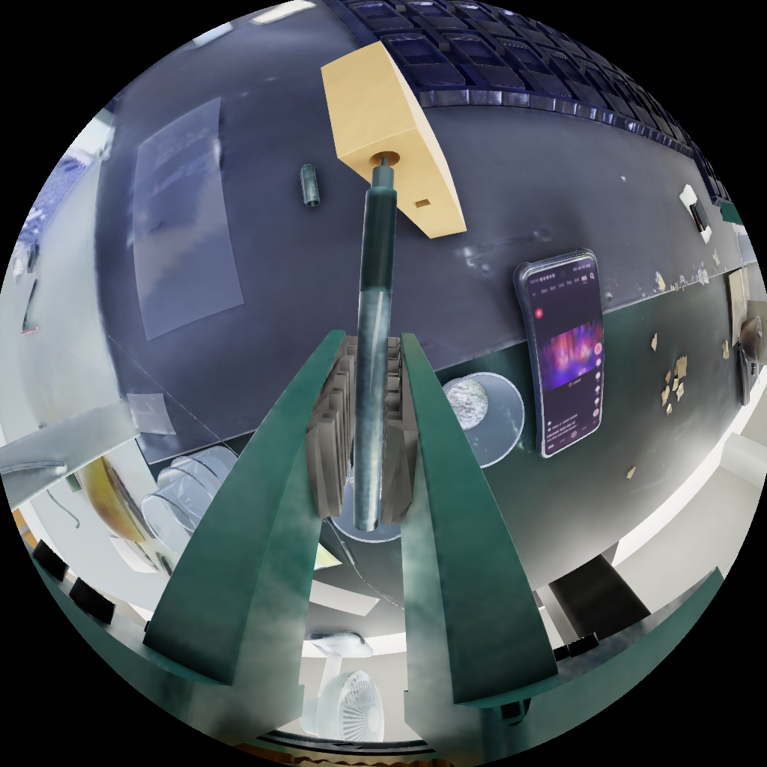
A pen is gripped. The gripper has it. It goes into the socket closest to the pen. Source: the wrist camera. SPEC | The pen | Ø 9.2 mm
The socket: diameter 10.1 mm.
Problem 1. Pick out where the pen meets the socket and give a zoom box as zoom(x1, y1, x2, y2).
zoom(310, 120, 460, 270)
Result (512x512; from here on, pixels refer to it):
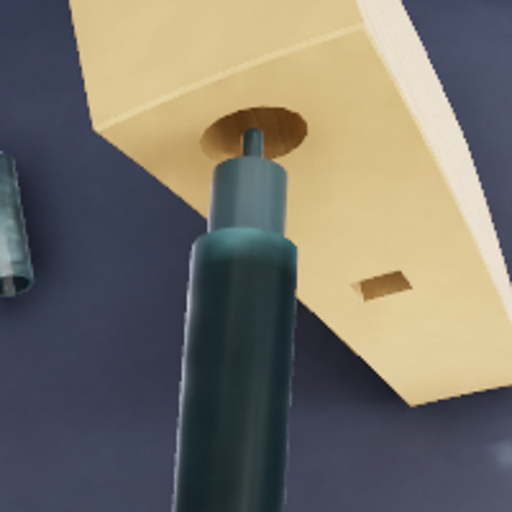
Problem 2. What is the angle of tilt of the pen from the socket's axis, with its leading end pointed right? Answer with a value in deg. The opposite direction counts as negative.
14
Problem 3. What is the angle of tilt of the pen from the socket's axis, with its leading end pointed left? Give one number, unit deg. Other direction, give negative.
-14
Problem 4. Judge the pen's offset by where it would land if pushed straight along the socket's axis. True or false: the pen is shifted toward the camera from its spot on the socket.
True
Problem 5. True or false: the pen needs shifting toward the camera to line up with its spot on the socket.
False
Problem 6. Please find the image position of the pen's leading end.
(253, 129)
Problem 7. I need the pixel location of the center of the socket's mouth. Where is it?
(254, 136)
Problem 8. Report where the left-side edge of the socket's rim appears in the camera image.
(200, 148)
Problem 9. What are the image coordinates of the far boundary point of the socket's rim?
(261, 163)
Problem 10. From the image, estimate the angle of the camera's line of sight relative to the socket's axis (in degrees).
55°
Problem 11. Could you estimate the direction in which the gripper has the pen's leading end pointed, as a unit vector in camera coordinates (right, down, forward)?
[0.05, -0.97, -0.22]
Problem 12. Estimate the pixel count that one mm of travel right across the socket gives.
10.8
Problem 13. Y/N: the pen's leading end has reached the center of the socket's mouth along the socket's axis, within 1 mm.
Yes
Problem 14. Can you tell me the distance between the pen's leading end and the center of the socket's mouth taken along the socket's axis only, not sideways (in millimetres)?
0.4 mm
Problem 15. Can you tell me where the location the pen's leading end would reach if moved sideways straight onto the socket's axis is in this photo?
(255, 140)
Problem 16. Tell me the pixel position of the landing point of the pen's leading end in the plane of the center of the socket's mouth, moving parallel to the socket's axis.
(252, 126)
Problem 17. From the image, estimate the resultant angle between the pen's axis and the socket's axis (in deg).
14°
